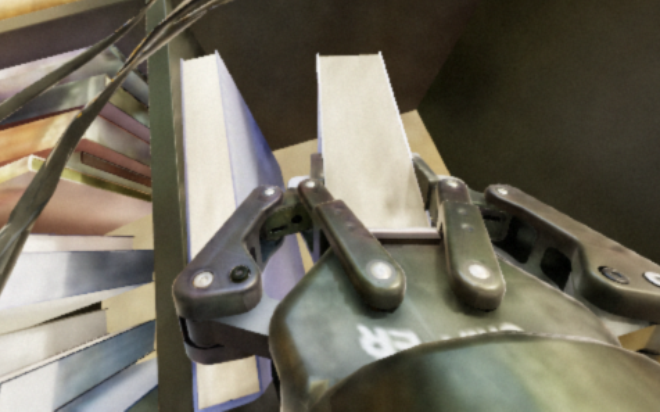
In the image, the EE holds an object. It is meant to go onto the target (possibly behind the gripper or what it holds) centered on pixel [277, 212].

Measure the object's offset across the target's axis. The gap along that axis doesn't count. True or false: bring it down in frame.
False
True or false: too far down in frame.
True
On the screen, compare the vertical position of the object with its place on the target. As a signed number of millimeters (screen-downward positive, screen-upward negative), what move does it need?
-21.1 mm
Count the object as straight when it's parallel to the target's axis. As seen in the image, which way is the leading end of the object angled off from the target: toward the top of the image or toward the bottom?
top
